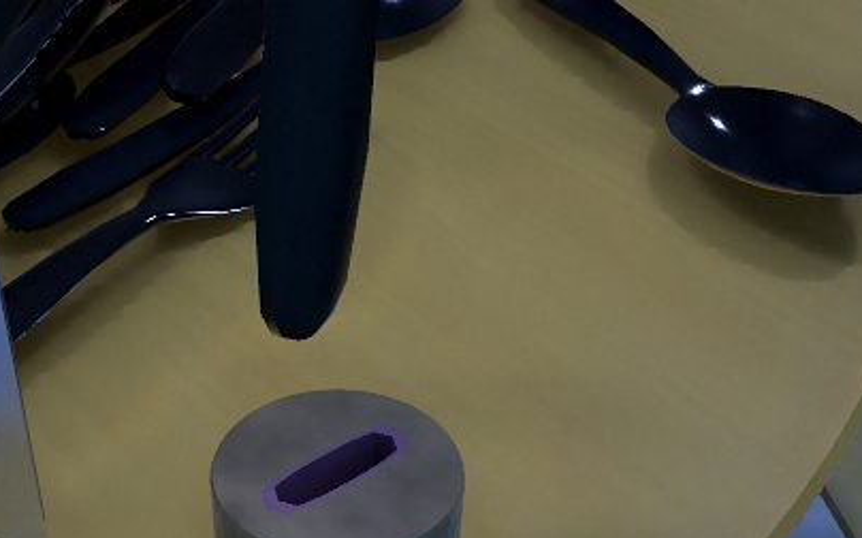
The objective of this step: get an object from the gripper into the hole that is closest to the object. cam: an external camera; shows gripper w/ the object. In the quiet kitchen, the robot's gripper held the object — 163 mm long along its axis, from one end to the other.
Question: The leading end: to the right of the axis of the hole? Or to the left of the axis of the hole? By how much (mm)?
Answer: left, 3.6 mm
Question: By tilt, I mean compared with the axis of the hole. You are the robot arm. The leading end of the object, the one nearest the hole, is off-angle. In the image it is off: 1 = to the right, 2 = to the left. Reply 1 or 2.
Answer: 2
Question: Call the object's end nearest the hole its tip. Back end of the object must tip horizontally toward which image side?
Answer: Left
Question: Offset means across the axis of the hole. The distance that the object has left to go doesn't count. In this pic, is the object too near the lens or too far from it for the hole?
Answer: Too far
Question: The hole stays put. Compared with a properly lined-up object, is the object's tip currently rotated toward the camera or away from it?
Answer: The tip is rotated 4° away from the camera.
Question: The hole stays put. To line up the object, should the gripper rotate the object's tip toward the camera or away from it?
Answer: Rotate the tip 4° toward the camera.
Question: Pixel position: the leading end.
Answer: [302, 330]
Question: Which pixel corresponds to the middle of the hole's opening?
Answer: [336, 468]
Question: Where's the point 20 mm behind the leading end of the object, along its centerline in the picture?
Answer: [309, 168]
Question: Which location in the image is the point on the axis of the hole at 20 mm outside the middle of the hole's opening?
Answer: [337, 320]
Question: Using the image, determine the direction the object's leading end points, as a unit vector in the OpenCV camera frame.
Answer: [0.04, 0.68, 0.73]
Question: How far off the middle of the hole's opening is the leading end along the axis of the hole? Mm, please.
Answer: 15.7 mm
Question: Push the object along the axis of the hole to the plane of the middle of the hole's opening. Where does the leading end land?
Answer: [303, 443]
